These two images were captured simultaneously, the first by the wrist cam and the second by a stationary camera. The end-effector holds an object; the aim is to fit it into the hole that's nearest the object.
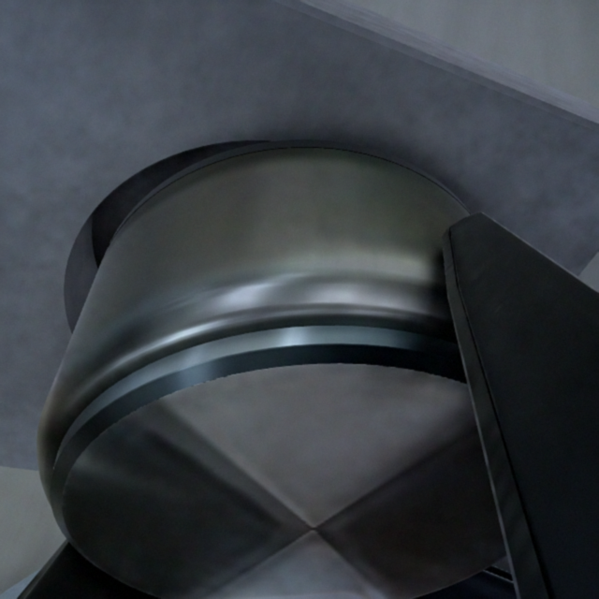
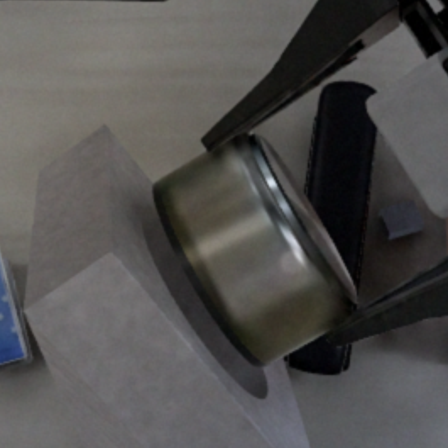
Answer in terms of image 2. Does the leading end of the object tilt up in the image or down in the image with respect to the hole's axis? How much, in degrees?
4° up
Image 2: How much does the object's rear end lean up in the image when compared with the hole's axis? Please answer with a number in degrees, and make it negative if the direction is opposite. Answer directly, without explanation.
-4
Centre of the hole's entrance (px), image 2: [205, 304]
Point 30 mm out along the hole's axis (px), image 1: [264, 446]
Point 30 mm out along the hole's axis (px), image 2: [281, 254]
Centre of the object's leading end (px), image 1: [298, 324]
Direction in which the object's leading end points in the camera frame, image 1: [-0.05, -0.65, 0.76]
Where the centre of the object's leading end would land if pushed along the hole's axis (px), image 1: [295, 302]
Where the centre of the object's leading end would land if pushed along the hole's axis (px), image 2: [194, 283]
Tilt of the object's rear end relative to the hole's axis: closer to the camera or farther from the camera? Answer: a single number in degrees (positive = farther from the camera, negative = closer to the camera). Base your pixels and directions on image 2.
0
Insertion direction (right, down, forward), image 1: [-0.09, -0.61, 0.79]
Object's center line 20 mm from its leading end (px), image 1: [305, 413]
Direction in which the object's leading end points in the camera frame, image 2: [-0.84, 0.51, 0.19]
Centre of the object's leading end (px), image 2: [209, 273]
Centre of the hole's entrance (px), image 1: [258, 319]
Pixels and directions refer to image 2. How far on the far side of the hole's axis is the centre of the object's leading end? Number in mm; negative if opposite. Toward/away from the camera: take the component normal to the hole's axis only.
+2
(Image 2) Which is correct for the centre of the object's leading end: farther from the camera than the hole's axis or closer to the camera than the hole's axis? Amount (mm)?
2 mm farther
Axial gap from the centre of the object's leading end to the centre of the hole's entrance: 6 mm
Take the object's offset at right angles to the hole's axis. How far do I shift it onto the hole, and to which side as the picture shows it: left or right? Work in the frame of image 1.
7 mm to the left
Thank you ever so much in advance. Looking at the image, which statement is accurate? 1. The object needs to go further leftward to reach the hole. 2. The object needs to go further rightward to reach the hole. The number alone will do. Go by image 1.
1
